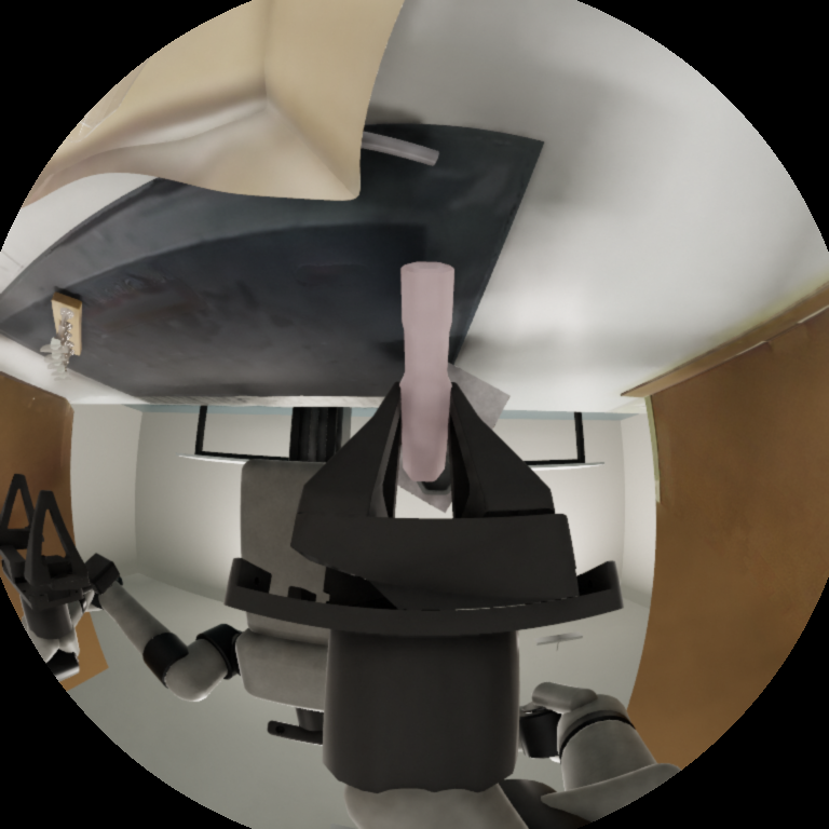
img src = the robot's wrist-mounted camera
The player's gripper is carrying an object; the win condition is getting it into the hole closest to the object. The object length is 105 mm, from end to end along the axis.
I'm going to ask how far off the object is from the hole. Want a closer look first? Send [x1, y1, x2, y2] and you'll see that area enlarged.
[300, 310, 600, 610]
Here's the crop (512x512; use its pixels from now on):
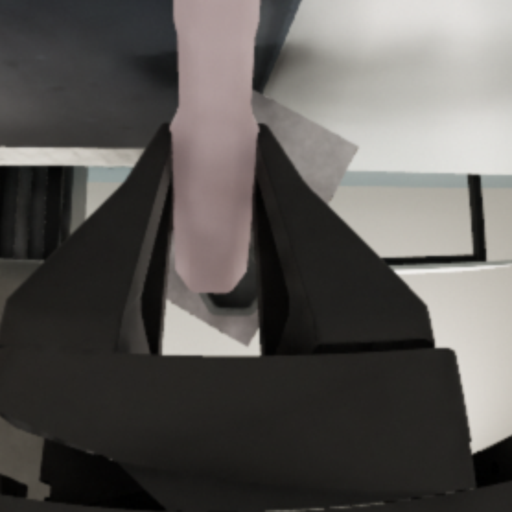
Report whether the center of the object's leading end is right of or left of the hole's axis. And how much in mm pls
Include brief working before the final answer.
Leading end at [211, 271], hole at [232, 279]
Gap along the axis ≈ 43.4 mm
Pushed straight in, it lands at [216, 275]
Its miss has a component of 15.4 px left
Scale that way ≈ 2.5 px/mm
Offset = 15.4 / 2.5 = 6.2 mm
=> Left, 6.2 mm
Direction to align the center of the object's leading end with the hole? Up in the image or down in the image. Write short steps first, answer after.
Leading end at [211, 271], hole at [232, 279]
Gap along the axis ≈ 43.4 mm
Pushed straight in, it lands at [216, 275]
Its miss has a component of 4.2 px up in the image
Scale that way ≈ 2.49 px/mm
Offset = 4.2 / 2.49 = 1.7 mm
=> Down
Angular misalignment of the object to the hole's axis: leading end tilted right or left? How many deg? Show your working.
Leading end at [211, 271]
50 mm back along its center line: [214, 139]
If it were straight, that would be at [199, 261]
The difference has a component of 12.7 px right
At about 4.18 px/mm, that's 12.7 / 4.18 = 3.0 mm
Its back end leans asin(3.0 / 50) = 3° that way, so its leading end points left
=> Left, 3°
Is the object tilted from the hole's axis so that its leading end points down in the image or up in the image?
Down
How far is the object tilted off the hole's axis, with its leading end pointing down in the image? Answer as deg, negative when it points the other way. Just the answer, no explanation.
40
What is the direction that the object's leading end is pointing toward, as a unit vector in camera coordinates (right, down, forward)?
[0.00, 0.79, 0.61]
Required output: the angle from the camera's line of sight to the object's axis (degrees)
42°
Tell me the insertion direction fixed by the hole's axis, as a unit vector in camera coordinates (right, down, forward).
[0.08, 0.22, 0.97]
